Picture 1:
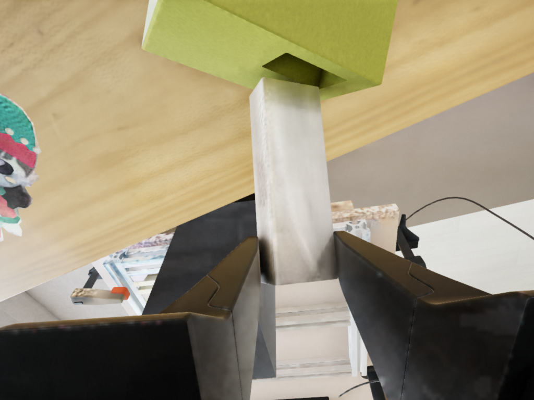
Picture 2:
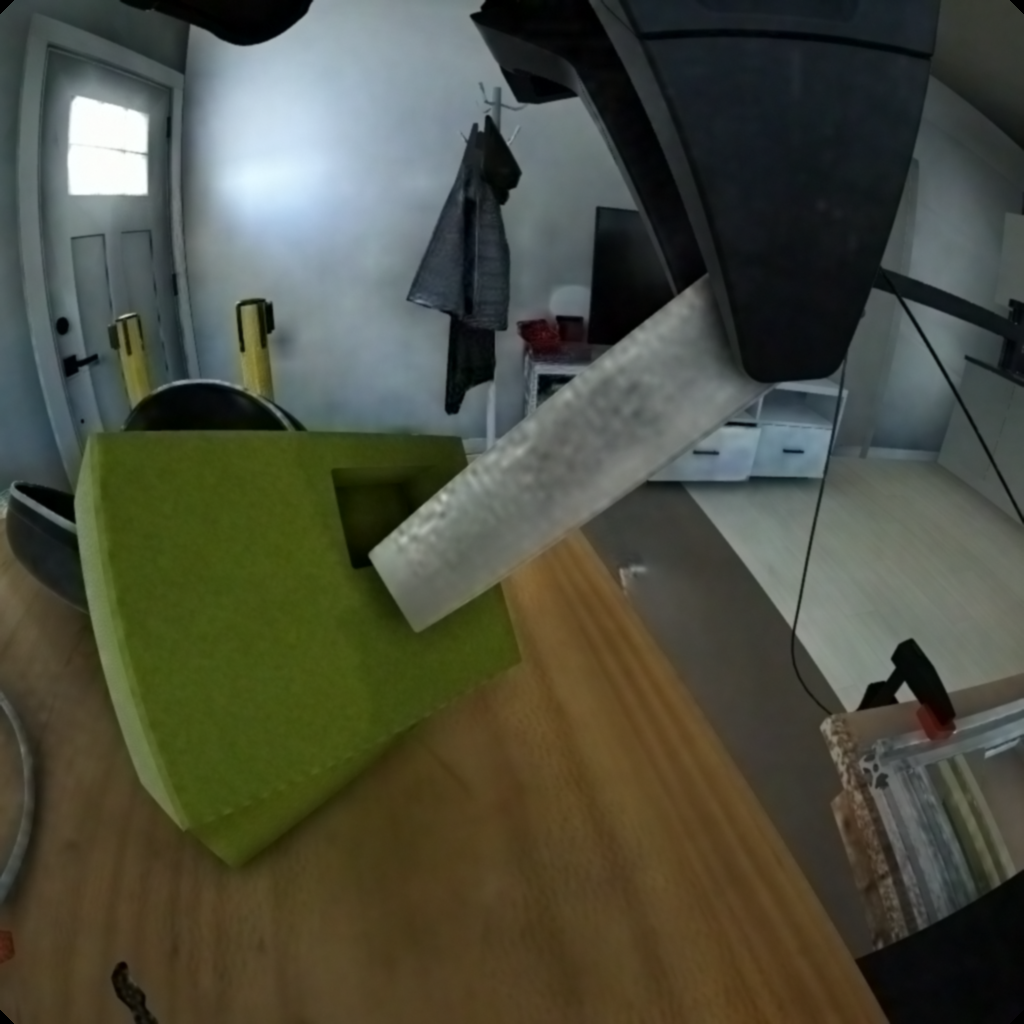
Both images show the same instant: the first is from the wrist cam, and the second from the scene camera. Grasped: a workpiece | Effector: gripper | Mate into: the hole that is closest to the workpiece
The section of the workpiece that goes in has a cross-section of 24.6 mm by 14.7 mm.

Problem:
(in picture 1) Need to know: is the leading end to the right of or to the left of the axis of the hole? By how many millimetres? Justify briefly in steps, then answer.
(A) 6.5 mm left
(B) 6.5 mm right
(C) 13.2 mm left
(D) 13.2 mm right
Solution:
Leading end at (283, 91), hole at (304, 73)
Gap along the axis ≈ 4.2 mm
Pushed straight in, it lands at (285, 80)
Its miss has a component of 17.0 px to the left
Scale that way ≈ 2.6 px/mm
Offset = 17.0 / 2.6 = 6.5 mm
Answer: A
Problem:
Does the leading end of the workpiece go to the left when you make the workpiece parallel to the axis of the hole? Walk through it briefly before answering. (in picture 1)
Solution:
Leading end at (283, 91)
50 mm back along its center line: (293, 213)
If it were straight, that would be at (261, 212)
The difference has a component of 30.8 px to the right
At about 2.55 px/mm, that's 30.8 / 2.55 = 12.1 mm
Its rear end leans asin(12.1 / 50) = 14° that way, so its leading end points to the left
Answer: no
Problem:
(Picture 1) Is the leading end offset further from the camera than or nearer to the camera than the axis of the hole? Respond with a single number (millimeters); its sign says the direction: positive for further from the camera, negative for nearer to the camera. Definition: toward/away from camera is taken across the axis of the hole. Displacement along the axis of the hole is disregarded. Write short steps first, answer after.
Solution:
Picture 1: leading end at (283, 91), hole at (304, 73)
Picture 2: leading end at (432, 574), hole at (400, 511)
Let g be the gap along the axis, d the offset away from picture 1's camera, and s the offset to the right in picture 1
s ≈ -6.5 mm
In picture 1 it looks 7.7 mm out along the axis: 0.93 g + 0.37 d + 0.01 s = 7.7
In picture 2 it looks 12.2 mm across the axis (down is positive): 0.95 d - 0.32 s = 12.2
Solving: g = 4.1 mm, d = 10.7 mm
Answer: 10.7
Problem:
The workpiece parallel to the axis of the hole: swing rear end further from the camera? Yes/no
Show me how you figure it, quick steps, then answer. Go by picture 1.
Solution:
If it were straight, the workpiece would be seen about 72° from end-on
It's seen about 61° from end-on
Its rear end leans 72 - 61 = 11° nearer to the camera, so its leading end points further from the camera
Answer: yes
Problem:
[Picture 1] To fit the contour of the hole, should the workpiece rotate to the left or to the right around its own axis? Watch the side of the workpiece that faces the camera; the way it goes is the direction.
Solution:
right
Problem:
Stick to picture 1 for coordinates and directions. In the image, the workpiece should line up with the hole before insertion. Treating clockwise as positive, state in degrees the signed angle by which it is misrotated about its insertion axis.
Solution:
-7°
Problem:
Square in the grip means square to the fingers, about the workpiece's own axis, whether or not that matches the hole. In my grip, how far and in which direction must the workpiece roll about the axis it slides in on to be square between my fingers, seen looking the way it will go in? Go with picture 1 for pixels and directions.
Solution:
22° counterclockwise
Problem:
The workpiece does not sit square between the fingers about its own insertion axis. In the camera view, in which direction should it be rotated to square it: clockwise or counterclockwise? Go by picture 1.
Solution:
Counterclockwise
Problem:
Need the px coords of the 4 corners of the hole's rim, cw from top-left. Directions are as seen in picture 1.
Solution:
(261, 66), (285, 52), (347, 80), (318, 89)
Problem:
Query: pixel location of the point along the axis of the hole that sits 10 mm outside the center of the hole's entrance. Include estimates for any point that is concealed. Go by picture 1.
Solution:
(299, 100)
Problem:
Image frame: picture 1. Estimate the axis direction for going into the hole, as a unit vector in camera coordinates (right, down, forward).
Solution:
[0.18, -0.98, -0.04]
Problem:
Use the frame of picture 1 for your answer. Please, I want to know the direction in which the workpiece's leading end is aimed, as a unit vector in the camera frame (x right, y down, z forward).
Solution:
[-0.06, -0.98, 0.17]
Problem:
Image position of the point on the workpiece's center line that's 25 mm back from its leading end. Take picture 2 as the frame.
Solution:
(540, 493)
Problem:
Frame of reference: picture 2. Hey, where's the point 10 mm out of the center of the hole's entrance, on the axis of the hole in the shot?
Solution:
(438, 495)
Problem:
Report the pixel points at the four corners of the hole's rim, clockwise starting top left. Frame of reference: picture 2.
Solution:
(329, 468), (438, 465), (460, 546), (352, 569)
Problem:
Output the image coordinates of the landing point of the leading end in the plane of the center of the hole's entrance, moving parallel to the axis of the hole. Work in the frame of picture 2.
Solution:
(416, 578)
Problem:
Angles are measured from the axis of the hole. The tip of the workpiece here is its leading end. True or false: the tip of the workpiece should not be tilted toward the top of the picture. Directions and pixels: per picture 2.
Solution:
False
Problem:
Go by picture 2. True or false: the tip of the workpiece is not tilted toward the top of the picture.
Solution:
True
